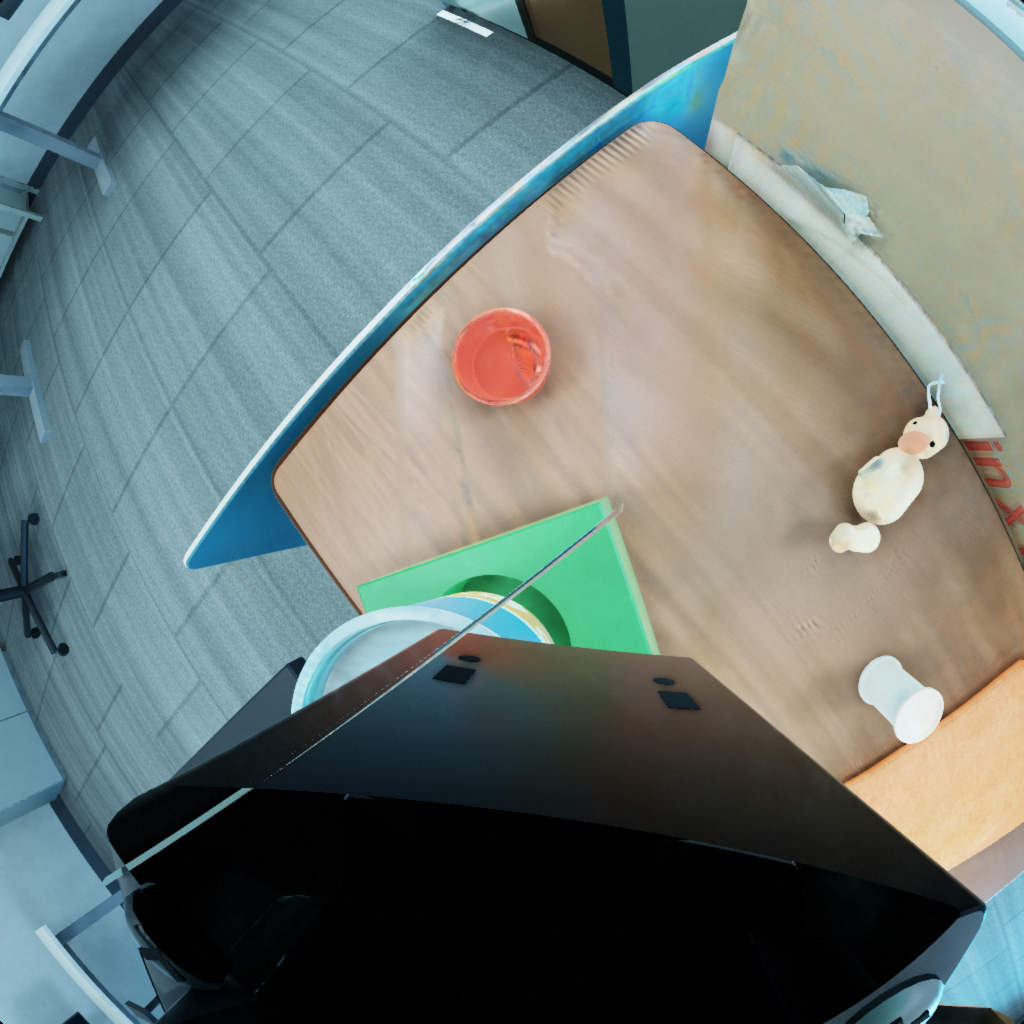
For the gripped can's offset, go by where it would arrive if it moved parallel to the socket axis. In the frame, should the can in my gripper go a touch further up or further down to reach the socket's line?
up

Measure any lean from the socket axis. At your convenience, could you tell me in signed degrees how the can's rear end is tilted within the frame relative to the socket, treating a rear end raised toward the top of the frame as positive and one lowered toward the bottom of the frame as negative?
+10°

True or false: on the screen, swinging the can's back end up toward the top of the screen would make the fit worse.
True

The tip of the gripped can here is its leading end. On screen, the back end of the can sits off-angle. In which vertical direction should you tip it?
Down

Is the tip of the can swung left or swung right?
It's swung left.
